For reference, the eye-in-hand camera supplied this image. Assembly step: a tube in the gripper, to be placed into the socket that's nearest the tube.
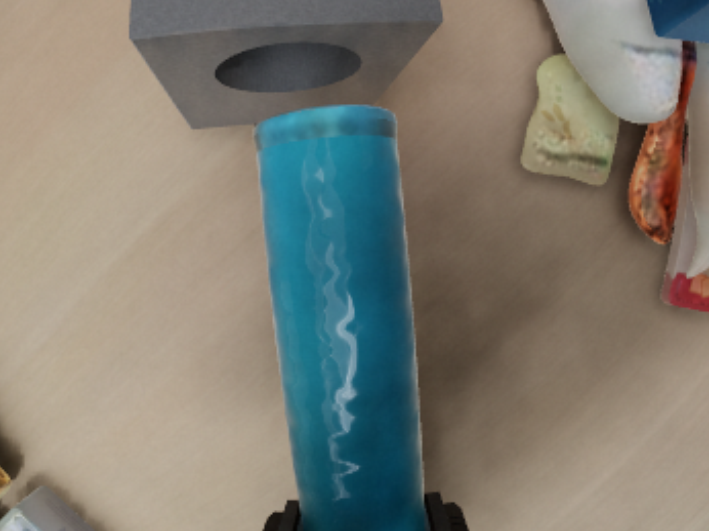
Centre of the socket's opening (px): (288, 70)
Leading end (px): (324, 120)
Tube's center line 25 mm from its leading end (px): (331, 196)
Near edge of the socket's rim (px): (283, 42)
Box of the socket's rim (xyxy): [215, 42, 361, 92]
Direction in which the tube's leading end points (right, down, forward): [-0.10, -1.00, 0.02]
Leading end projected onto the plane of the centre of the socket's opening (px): (319, 67)

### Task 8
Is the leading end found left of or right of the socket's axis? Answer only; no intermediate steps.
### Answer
Right

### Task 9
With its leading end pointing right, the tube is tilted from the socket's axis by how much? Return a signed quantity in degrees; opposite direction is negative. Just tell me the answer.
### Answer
0

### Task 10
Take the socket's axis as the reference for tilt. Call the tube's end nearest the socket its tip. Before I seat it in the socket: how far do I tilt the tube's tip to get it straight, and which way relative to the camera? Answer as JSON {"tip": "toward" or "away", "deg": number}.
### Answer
{"tip": "away", "deg": 2}
